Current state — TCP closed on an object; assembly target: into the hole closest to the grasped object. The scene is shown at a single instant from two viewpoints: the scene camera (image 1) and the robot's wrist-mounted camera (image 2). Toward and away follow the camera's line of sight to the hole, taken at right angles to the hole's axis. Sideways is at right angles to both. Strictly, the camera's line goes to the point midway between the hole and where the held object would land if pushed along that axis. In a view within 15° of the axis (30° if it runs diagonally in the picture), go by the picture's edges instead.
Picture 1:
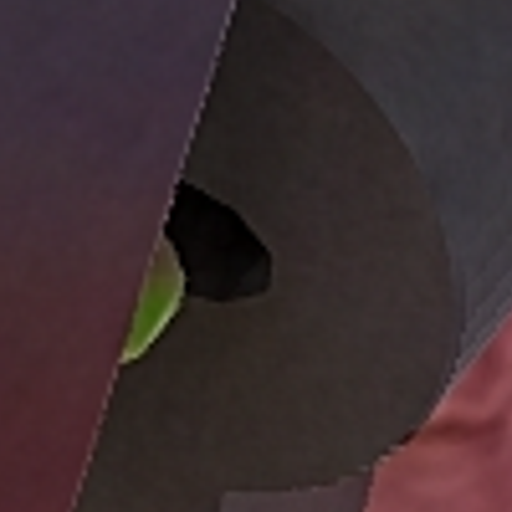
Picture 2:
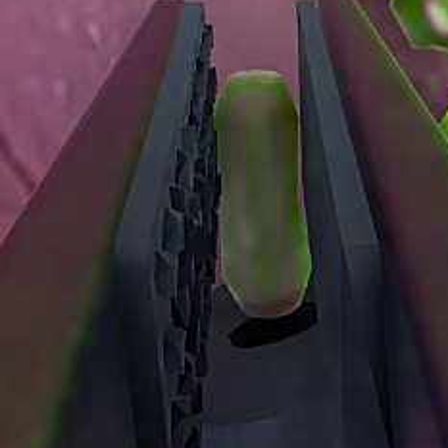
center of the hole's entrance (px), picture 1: (160, 229)
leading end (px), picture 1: (130, 260)
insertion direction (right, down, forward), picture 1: [0.55, -0.58, 0.60]
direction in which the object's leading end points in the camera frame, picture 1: [0.72, -0.36, 0.60]
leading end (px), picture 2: (270, 303)
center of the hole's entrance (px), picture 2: (276, 324)
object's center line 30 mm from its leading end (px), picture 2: (244, 91)
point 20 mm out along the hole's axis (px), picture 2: (222, 187)
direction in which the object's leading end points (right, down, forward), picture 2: [0.13, 0.94, 0.31]
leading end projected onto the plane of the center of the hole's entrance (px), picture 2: (278, 322)
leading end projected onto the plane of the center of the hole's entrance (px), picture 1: (156, 232)
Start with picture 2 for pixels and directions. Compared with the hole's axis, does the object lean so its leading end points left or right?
left
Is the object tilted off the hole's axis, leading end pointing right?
no
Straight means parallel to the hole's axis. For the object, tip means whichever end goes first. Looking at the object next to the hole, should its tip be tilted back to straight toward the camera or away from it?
Its tip should be tilted back toward the camera.
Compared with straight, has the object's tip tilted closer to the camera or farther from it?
Farther from the camera.
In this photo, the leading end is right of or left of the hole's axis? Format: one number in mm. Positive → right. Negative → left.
0
